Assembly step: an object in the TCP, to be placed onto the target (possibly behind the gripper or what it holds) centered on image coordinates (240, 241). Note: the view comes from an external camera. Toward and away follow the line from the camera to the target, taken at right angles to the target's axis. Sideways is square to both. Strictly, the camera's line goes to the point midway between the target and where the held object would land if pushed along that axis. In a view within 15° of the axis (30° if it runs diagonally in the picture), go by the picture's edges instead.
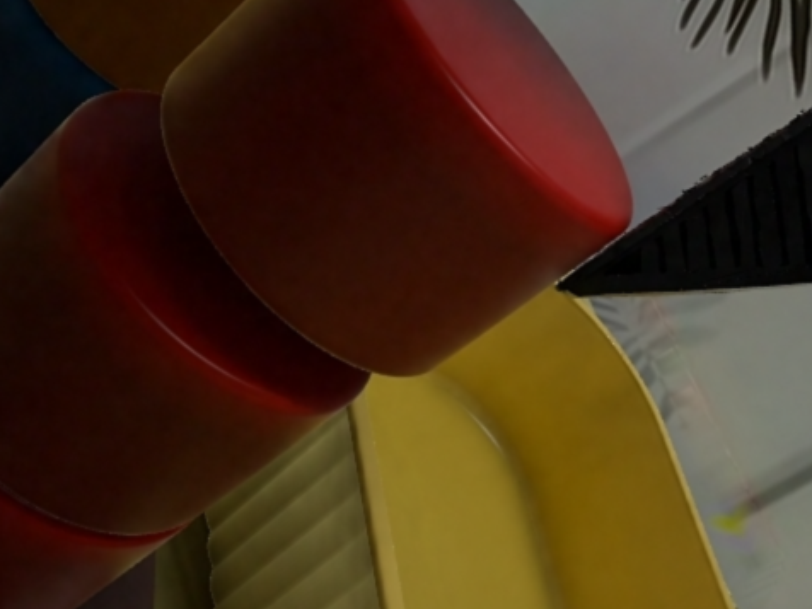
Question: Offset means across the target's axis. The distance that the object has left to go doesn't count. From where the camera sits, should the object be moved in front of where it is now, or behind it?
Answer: in front
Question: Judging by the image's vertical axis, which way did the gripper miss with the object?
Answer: Down
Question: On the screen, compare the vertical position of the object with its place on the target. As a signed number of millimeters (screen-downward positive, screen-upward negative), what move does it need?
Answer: -4 mm
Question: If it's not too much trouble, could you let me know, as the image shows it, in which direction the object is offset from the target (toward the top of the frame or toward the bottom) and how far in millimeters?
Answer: Toward the bottom of the frame, 4 mm
